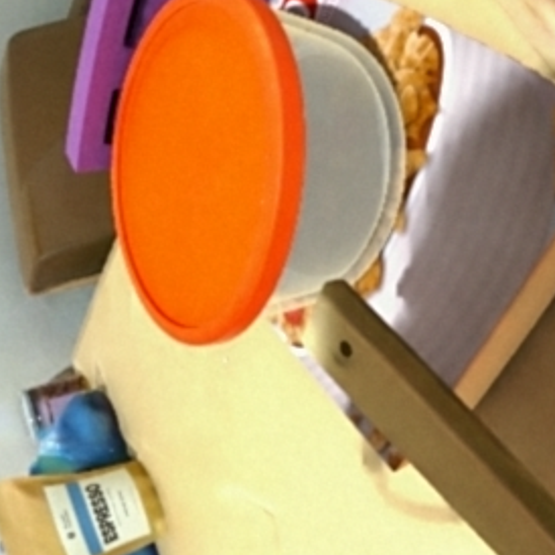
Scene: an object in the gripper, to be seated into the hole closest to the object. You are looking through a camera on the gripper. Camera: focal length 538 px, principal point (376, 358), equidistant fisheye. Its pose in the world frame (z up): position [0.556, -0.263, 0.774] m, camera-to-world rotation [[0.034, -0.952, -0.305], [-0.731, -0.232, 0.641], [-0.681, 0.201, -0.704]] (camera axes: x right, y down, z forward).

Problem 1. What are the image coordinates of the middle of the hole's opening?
(114, 117)
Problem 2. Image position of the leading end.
(318, 310)
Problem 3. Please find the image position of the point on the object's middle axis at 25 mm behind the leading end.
(366, 364)
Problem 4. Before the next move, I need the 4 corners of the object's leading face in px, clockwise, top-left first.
(325, 278), (338, 274), (312, 339), (299, 344)
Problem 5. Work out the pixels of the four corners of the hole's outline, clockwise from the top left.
(112, 88), (128, 88), (117, 144), (102, 144)
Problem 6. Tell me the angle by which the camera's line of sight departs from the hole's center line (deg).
30 degrees
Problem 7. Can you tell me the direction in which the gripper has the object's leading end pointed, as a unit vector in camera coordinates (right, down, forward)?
[-0.63, -0.69, 0.36]
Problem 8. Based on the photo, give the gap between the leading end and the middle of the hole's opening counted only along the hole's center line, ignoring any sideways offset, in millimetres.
187 mm
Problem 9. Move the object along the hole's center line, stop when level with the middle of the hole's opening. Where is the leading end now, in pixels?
(131, 89)
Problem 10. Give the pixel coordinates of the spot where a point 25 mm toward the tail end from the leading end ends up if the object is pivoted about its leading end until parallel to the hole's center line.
(364, 365)
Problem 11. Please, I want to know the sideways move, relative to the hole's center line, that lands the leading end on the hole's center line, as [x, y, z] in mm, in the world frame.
[-14.5, 8.9, 6.2]
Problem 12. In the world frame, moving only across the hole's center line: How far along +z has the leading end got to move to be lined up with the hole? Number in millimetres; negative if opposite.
6
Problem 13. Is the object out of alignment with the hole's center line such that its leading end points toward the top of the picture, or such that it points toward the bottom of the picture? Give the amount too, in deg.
Up, 1 degree
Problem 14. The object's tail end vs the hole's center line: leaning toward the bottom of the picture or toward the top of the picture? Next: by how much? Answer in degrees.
Down, 1 degree
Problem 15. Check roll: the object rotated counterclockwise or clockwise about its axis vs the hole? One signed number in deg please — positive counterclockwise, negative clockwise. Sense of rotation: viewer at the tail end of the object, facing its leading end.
3
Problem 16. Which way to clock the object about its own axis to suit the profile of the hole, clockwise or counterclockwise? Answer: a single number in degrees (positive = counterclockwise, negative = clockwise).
-3
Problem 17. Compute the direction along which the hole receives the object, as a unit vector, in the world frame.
[0.52, 0.85, 0.00]
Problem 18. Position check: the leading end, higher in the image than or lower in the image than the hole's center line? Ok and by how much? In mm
Higher, 11 mm
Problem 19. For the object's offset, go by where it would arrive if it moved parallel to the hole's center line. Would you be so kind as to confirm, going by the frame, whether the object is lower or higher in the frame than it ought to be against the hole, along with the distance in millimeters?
Higher, 11 mm
